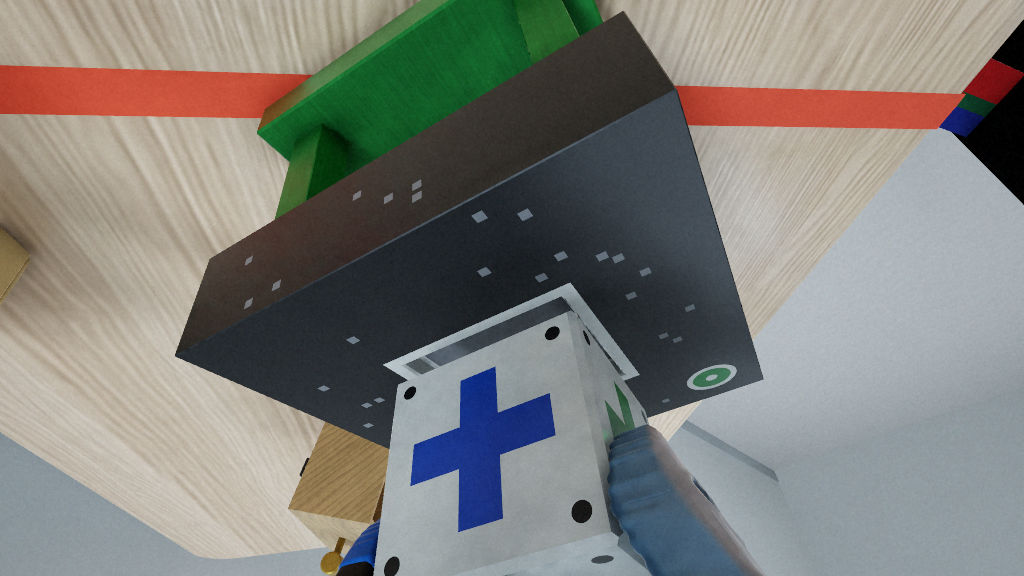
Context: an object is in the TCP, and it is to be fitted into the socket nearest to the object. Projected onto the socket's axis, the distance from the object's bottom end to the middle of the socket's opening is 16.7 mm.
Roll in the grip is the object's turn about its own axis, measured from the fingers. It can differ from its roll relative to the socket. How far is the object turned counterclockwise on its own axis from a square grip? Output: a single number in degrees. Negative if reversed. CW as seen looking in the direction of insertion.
-1
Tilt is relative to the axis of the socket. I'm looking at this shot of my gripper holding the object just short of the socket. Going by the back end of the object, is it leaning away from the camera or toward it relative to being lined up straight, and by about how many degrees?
Toward the camera, 8°
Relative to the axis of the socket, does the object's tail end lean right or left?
left
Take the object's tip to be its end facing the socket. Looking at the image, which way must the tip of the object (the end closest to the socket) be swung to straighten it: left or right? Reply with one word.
left
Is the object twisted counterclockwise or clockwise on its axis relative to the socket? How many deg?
0°
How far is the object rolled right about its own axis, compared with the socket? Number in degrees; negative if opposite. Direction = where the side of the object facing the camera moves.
0
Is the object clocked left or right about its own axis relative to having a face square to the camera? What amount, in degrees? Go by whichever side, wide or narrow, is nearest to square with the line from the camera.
left, 25°
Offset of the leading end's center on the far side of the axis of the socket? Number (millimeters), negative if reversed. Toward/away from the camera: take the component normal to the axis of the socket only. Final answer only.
-15
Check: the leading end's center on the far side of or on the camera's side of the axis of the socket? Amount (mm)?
camera's side, 15 mm
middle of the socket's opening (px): (521, 370)
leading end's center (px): (527, 396)
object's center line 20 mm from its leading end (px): (534, 469)
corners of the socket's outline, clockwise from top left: (403, 365), (562, 297), (624, 374), (492, 422)
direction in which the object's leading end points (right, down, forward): [-0.06, -0.68, 0.73]
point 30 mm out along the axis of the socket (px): (537, 468)
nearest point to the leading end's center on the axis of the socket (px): (529, 421)
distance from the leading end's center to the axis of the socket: 15 mm
